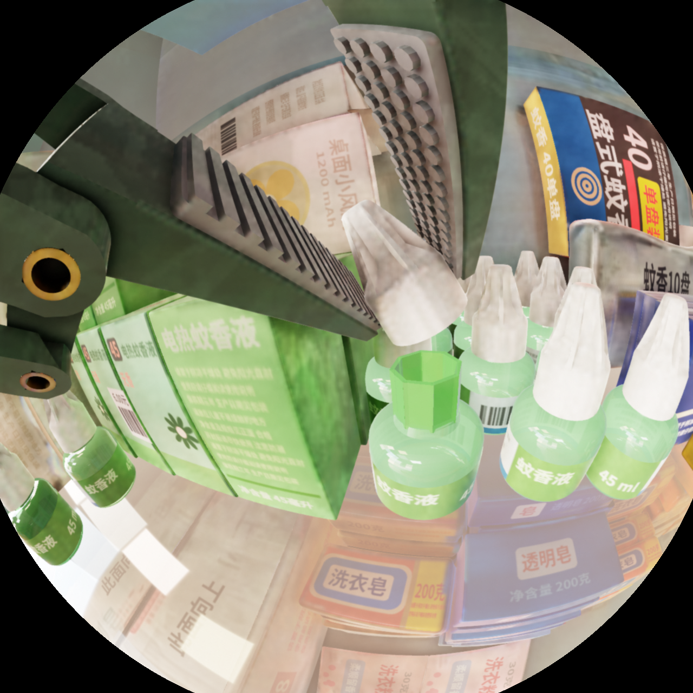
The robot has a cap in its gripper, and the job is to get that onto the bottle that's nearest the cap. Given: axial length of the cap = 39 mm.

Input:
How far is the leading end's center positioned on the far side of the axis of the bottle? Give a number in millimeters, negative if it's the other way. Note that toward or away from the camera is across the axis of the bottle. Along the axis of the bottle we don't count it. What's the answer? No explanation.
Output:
+10
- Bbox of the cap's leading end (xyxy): [391, 293, 467, 346]
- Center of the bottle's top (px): [426, 365]
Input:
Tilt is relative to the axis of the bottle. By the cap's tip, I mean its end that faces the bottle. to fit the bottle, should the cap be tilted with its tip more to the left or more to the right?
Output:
left
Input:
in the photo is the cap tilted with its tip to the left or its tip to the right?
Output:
right
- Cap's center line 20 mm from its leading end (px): [393, 262]
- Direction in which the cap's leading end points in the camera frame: [0.58, 0.76, 0.28]
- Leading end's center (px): [428, 318]
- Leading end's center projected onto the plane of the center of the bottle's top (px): [429, 351]
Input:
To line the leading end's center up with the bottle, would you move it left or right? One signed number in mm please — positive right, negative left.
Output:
-1
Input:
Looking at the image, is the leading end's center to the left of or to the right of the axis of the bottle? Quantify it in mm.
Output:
1 mm right
